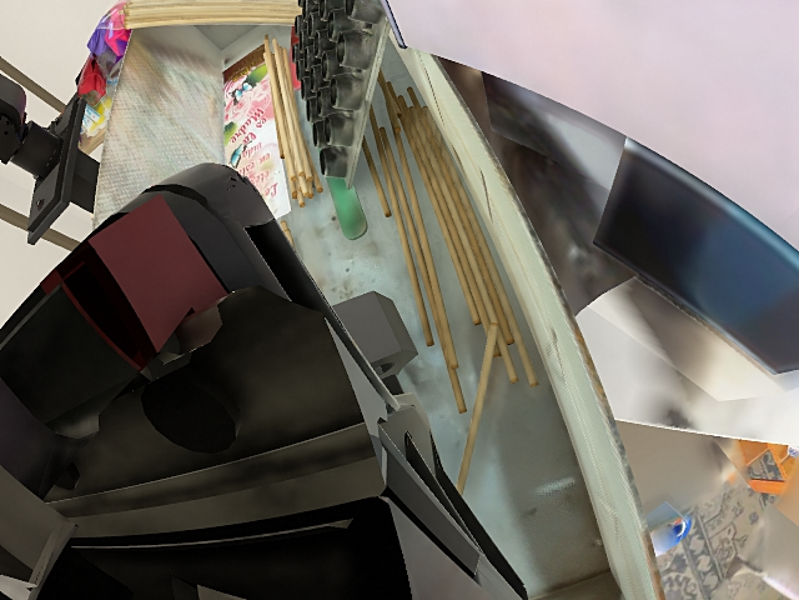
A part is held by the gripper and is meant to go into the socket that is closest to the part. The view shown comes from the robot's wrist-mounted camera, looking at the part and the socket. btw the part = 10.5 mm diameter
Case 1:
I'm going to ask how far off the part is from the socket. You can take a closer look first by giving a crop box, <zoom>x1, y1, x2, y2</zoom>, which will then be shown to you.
<zoom>290, 290, 420, 420</zoom>
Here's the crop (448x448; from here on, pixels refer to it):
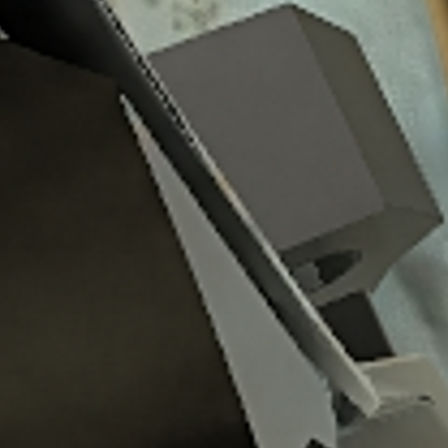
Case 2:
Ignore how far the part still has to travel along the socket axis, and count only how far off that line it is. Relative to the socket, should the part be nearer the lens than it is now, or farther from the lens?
Farther
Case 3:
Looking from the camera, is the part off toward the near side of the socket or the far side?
Near side
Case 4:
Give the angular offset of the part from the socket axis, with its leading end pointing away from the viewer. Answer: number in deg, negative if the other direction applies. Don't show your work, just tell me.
-8
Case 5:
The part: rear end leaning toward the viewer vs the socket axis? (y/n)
No
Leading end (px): (318, 311)
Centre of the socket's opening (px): (302, 280)
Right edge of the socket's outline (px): (356, 256)
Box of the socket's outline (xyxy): [248, 253, 355, 307]
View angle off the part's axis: 86°
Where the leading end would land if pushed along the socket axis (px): (295, 260)
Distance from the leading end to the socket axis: 0.009 m
